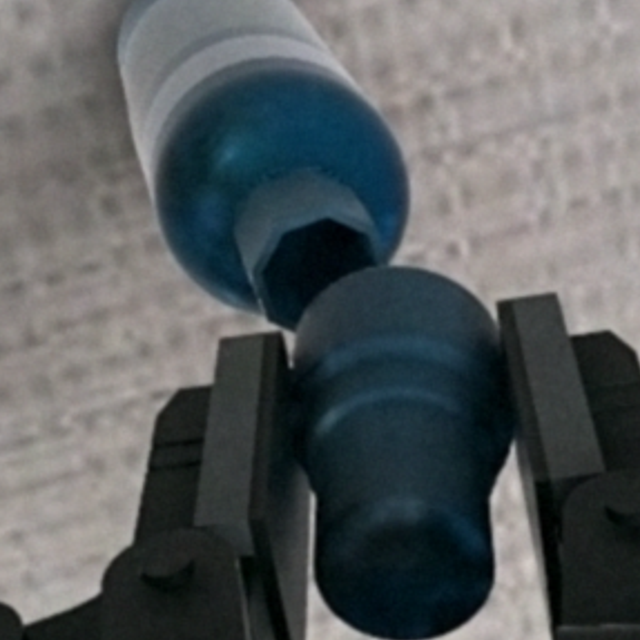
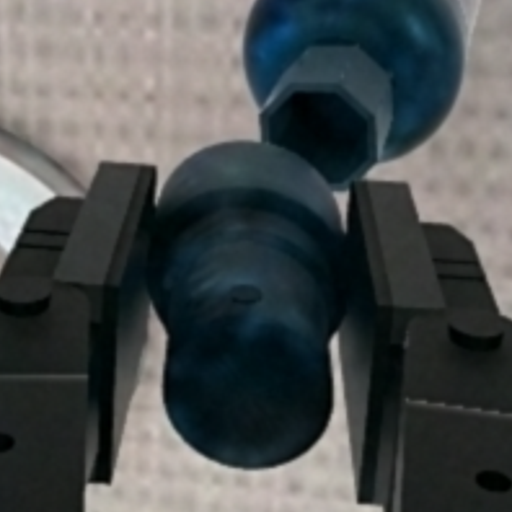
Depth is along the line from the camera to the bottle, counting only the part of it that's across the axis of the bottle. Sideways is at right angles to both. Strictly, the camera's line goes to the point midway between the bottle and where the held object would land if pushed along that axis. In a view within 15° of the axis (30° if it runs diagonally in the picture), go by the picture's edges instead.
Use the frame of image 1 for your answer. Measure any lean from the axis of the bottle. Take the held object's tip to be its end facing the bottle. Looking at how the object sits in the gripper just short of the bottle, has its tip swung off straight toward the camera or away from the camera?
Its tip has swung 3° toward the camera.

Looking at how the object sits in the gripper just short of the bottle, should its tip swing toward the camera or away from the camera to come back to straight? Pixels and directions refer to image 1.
Its tip should swing 3° away from the camera.

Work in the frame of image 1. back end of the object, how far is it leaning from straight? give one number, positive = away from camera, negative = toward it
+3°

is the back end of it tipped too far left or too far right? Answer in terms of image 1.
left

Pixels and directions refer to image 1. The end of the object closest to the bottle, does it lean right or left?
It leans right.

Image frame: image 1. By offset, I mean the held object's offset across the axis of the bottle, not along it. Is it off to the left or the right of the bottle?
right
